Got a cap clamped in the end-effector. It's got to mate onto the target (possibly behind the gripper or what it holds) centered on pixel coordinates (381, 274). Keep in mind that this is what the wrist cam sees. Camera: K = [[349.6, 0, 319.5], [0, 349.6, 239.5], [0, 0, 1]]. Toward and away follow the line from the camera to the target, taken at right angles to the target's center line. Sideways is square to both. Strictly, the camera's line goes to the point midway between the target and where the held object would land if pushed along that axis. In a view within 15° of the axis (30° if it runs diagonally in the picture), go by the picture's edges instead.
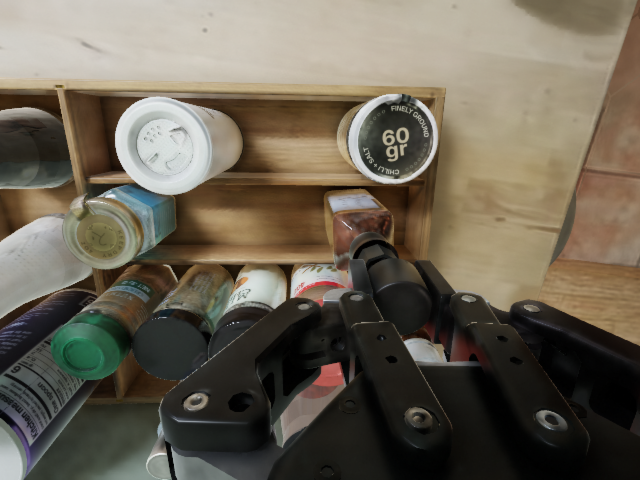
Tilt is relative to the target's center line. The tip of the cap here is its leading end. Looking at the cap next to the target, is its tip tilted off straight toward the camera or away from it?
Its tip is tilted off toward the camera.

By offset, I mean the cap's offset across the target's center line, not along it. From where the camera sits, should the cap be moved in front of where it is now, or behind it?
behind

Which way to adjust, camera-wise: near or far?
Far.

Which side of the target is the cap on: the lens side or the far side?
the lens side

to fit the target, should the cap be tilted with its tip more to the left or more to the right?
left

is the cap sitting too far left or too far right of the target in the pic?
too far right
